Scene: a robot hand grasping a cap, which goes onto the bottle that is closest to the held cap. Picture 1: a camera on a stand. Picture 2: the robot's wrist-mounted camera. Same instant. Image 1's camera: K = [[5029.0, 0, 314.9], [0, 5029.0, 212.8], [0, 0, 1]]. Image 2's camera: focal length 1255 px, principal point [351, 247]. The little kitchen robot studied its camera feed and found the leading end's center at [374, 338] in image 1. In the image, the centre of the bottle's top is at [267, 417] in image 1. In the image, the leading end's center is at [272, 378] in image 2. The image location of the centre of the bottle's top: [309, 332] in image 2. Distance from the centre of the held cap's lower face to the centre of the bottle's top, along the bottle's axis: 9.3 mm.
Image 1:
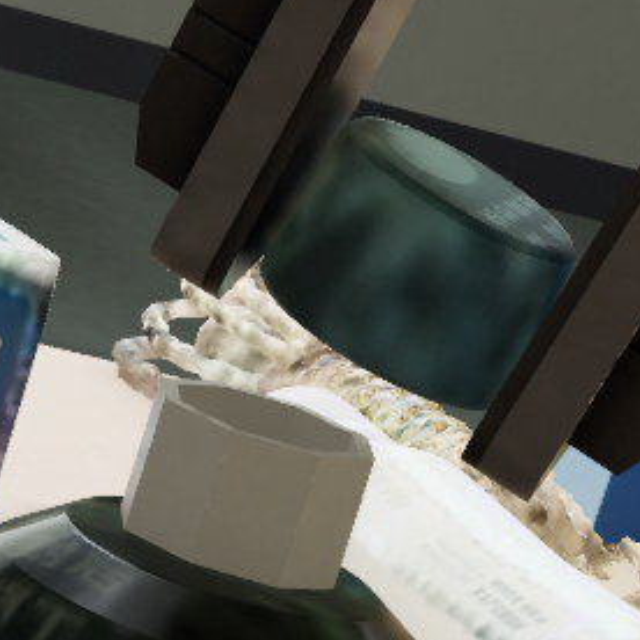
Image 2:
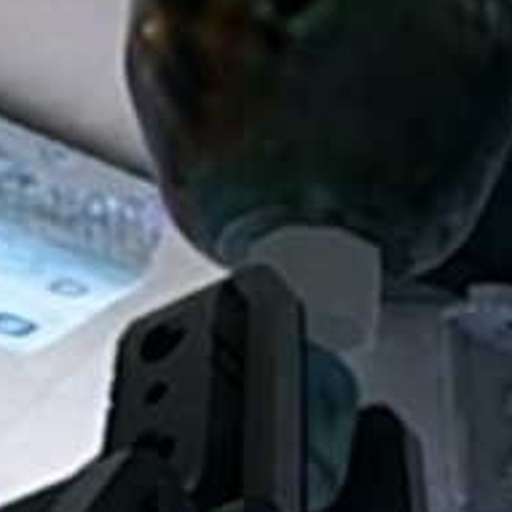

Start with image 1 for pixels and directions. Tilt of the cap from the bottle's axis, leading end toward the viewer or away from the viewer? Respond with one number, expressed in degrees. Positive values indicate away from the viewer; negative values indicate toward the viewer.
+4
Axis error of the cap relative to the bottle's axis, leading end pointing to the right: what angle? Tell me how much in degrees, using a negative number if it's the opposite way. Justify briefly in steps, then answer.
Leading end at [374, 338]
10 mm back along its center line: [433, 238]
If it were straight, that would be at [410, 226]
The difference has a component of 25.4 px to the right
At about 11.96 px/mm, that's 25.4 / 11.96 = 2.1 mm
Its rear end leans asin(2.1 / 10) = 12° that way, so its leading end points to the left
=> -12
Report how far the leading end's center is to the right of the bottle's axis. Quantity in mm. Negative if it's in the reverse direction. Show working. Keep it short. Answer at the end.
Leading end at [374, 338], bottle at [267, 417]
Gap along the axis ≈ 9.3 mm
Pushed straight on, it lands at [341, 441]
Its miss has a component of 77.3 px to the right
Scale that way ≈ 11.86 px/mm
Offset = 77.3 / 11.86 = 6.5 mm
=> +6.5
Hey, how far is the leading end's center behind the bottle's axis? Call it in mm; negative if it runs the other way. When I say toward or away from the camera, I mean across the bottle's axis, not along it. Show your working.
Image 1: leading end at [374, 338], bottle at [267, 417]
Image 2: leading end at [272, 378], bottle at [309, 332]
Let g be the gap along the axis, d the offset away from image 1's camera, and s the offset to the right in image 1
s ≈ 6.5 mm
In image 1 it looks 9.1 mm out along the axis: 0.98 g + 0.2 d = 9.1
In image 2 it looks -4.4 mm across the axis (right is positive): -0.72 d - 0.69 s = -4.4
Solving: g = 9.3 mm, d = -0.1 mm
=> -0.1
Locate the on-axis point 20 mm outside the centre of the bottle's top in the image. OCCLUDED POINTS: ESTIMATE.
[339, 194]
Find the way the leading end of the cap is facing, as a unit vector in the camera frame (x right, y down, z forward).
[-0.49, 0.84, 0.22]
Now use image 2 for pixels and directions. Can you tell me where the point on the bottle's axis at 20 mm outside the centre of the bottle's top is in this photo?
[297, 468]
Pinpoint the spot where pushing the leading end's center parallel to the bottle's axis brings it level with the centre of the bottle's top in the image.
[278, 315]
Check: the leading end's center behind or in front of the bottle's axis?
in front
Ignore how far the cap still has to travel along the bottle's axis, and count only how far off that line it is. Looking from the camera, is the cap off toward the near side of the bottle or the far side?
Near side
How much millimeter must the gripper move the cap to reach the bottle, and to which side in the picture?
4.5 mm to the right
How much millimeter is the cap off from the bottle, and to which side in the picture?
4.5 mm to the left
